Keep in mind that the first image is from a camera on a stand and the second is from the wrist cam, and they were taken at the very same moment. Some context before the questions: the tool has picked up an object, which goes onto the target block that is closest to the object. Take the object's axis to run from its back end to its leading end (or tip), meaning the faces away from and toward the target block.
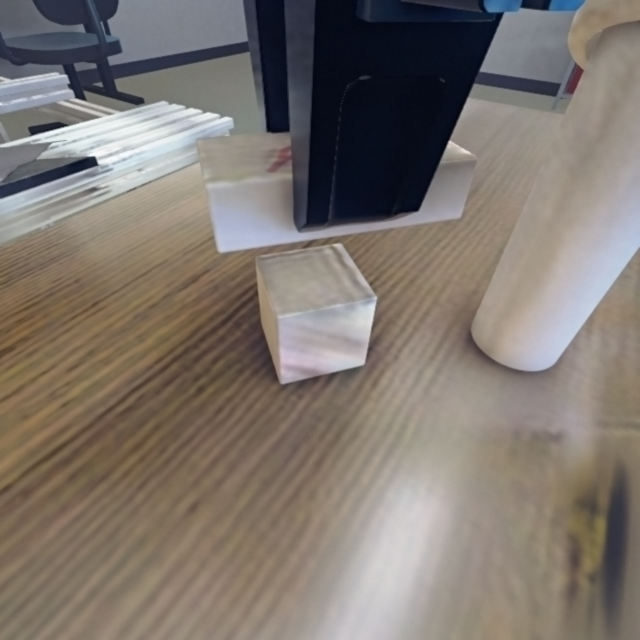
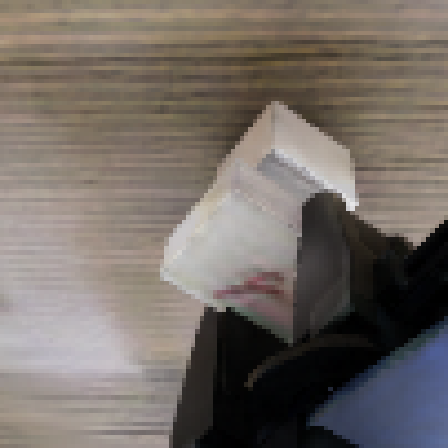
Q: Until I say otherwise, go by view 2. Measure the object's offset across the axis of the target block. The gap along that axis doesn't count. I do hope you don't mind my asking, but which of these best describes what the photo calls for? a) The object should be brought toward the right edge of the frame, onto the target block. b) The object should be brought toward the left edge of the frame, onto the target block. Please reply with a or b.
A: b

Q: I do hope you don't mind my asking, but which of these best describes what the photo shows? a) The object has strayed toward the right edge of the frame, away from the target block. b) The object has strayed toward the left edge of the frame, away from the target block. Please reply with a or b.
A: a

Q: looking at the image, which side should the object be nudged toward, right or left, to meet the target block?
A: left

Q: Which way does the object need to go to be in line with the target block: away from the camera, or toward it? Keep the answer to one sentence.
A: It needs to go toward the camera.
